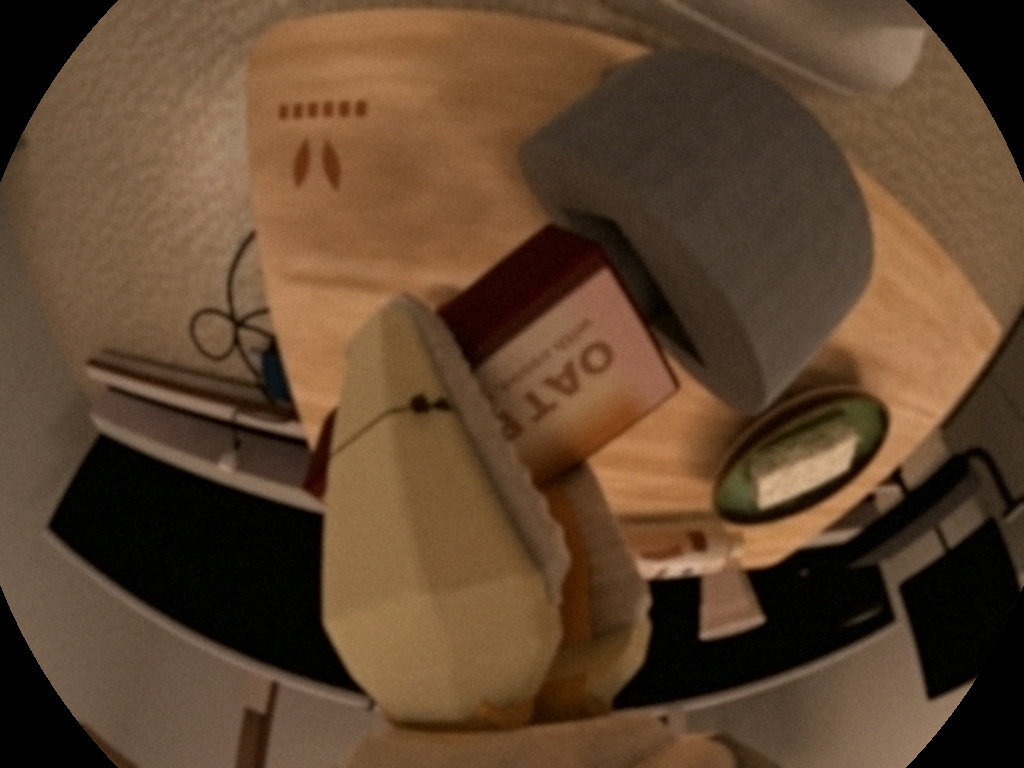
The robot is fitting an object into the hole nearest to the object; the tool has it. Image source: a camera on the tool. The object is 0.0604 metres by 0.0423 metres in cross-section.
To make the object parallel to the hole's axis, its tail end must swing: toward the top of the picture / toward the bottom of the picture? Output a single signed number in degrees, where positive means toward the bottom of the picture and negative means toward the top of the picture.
4

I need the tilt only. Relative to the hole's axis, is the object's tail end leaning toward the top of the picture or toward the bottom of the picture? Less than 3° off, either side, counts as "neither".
Up

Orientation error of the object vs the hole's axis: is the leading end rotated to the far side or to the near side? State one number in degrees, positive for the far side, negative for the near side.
1

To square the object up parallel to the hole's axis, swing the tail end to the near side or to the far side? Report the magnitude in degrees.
Far side, 1°

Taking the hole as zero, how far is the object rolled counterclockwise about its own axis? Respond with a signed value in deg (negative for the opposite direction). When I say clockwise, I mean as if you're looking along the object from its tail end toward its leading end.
0

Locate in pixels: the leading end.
(618, 300)

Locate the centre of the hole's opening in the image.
(634, 283)

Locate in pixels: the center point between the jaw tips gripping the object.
(496, 396)

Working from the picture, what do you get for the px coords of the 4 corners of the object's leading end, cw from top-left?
(550, 219), (598, 239), (684, 389), (629, 337)

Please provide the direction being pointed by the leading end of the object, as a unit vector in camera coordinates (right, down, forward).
[0.78, -0.60, -0.18]

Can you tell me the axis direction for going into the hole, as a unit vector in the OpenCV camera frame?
[0.73, -0.65, -0.20]

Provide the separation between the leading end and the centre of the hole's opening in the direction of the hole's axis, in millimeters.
8.5 mm

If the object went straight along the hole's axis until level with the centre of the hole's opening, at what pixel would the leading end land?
(636, 284)
